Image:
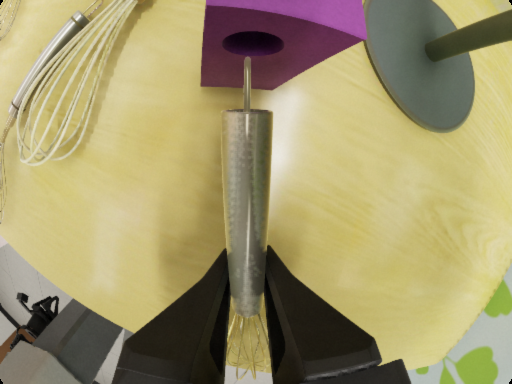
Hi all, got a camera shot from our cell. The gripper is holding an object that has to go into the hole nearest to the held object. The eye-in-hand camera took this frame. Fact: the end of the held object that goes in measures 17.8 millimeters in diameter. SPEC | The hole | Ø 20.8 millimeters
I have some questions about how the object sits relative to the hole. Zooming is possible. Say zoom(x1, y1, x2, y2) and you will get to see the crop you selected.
zoom(170, 0, 460, 290)
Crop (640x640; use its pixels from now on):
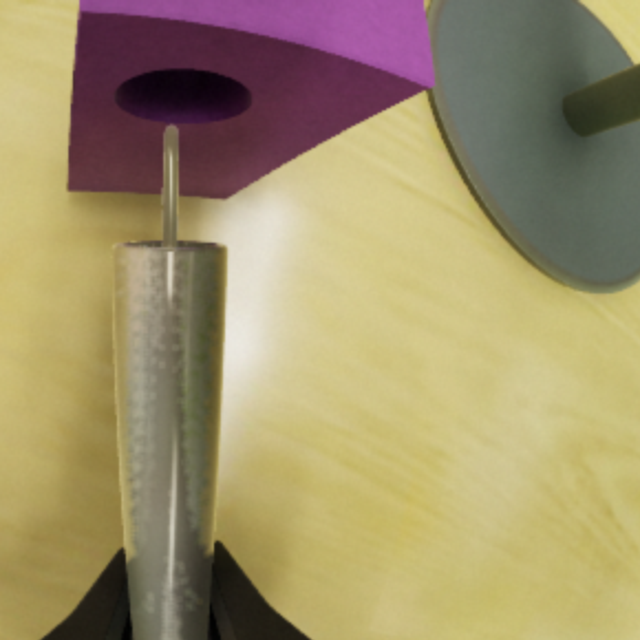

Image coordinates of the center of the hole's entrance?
(183, 99)

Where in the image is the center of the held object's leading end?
(171, 125)

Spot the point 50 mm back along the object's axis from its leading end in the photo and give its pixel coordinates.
(169, 430)

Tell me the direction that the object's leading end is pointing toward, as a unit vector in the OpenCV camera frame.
[0.02, -0.91, -0.42]

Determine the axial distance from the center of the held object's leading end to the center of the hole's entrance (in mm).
4.7 mm

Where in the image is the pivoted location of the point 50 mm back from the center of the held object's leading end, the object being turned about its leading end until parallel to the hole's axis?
(164, 452)

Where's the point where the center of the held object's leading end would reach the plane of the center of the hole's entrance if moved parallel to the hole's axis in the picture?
(172, 98)

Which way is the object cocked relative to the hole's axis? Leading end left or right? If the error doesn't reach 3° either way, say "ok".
ok

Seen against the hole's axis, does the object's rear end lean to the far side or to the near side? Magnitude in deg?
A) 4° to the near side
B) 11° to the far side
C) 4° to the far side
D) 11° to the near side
B

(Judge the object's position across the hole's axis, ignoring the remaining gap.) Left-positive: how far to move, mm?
-1.6 mm
